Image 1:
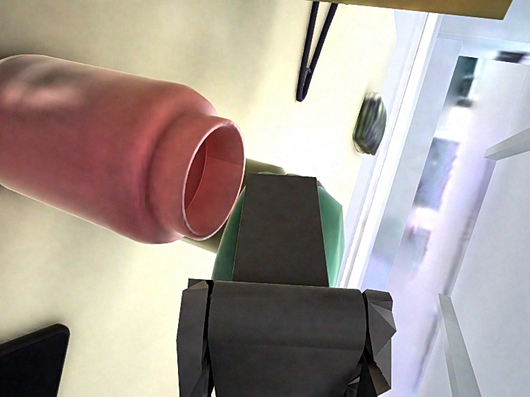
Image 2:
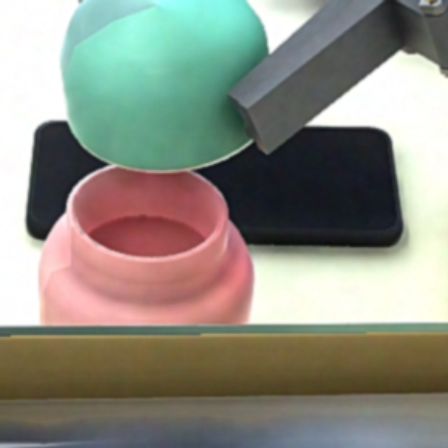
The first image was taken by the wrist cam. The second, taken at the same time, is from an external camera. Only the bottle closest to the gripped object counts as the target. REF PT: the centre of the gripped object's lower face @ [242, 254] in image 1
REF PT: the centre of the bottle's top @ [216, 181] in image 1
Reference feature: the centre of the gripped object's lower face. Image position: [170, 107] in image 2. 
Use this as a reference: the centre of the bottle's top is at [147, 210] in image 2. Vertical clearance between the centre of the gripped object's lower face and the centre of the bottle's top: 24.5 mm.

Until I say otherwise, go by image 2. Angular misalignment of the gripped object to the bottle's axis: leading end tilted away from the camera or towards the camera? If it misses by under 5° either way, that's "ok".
ok
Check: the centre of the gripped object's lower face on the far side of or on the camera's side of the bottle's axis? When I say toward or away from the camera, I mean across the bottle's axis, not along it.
Far side
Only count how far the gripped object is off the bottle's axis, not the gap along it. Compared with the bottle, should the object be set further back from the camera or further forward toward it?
Further forward
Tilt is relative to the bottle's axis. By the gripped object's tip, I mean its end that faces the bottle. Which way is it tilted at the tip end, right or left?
right
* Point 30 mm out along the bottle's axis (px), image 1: [276, 199]
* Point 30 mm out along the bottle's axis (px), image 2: [148, 137]
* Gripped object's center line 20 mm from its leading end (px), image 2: [164, 58]
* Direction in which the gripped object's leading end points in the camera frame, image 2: [0.10, 0.71, 0.69]
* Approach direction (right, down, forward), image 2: [-0.03, 0.74, 0.67]
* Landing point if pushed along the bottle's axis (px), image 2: [169, 166]
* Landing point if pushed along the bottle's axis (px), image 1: [194, 236]
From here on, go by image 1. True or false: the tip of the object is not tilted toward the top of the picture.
True
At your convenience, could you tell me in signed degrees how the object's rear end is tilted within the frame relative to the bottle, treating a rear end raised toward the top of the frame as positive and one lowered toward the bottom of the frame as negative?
+3°
